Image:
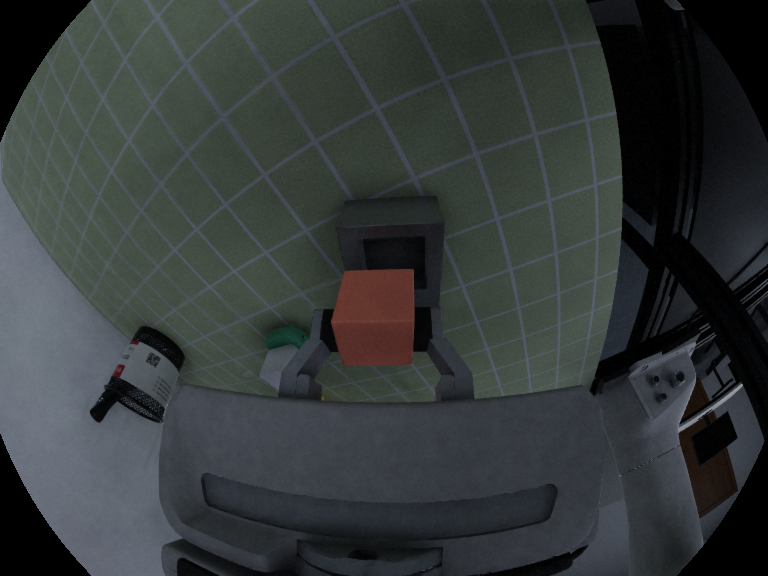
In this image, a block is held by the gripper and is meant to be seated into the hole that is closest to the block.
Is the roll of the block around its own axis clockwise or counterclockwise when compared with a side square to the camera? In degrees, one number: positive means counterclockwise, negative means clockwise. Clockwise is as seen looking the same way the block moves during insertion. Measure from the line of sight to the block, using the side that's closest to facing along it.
6

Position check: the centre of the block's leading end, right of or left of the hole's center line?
Left

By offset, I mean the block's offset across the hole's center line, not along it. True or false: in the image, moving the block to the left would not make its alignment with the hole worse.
False

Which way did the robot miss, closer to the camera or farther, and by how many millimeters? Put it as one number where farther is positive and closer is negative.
+6.3 mm

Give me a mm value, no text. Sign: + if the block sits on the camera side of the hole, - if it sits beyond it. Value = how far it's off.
-6.3

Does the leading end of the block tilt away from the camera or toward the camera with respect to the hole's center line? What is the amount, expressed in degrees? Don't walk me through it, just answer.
Toward, 1°

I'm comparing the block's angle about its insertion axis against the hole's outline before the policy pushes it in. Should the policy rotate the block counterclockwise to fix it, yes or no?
Yes.

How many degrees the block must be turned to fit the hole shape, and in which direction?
2° counterclockwise

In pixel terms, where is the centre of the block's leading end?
(380, 294)

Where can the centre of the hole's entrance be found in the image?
(394, 265)

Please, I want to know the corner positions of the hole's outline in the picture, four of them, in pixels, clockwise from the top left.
(357, 239), (428, 235), (426, 289), (366, 291)

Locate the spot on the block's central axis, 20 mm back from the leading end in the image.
(378, 323)

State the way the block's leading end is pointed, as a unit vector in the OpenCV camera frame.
[0.04, -0.69, 0.72]

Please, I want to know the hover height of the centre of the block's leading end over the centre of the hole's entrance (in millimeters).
17.1 mm

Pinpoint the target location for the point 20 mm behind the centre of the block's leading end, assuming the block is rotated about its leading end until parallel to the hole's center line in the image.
(378, 323)

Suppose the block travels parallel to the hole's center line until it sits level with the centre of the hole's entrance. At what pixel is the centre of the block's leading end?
(381, 274)

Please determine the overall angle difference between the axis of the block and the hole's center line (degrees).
1°
